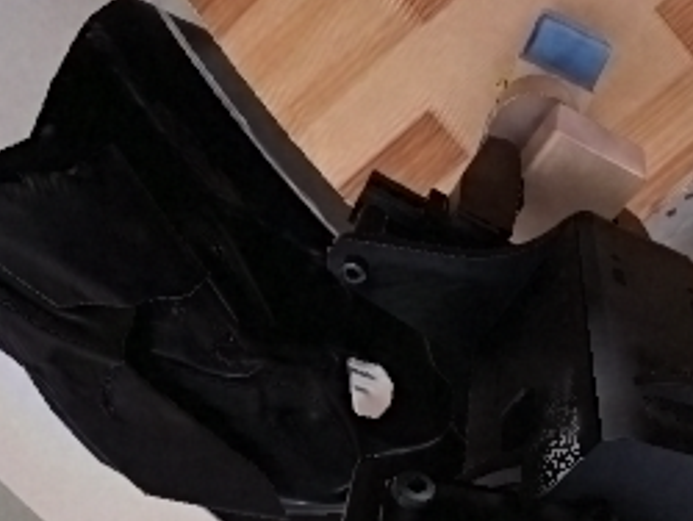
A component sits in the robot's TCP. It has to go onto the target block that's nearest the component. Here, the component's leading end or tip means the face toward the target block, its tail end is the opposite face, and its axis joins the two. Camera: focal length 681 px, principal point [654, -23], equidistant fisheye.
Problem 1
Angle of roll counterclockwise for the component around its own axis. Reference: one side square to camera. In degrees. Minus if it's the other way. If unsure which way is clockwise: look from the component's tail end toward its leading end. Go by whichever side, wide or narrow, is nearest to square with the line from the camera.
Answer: -24.9

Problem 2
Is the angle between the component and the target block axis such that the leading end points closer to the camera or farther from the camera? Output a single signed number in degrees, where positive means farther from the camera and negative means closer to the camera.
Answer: -18.3

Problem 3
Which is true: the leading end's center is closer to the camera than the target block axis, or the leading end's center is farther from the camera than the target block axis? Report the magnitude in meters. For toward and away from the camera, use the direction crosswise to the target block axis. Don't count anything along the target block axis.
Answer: Farther, 0.0133 m

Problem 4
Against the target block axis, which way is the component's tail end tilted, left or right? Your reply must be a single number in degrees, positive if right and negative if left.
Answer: -3.0
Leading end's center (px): [546, 194]
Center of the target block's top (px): [535, 139]
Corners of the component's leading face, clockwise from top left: [558, 98], [647, 147], [538, 272], [458, 234]
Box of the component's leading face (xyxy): [458, 98, 647, 272]
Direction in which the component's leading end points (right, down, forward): [-0.05, -0.36, 0.93]
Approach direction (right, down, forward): [-0.14, -0.06, 0.99]
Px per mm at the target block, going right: 3.3
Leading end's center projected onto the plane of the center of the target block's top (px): [547, 180]
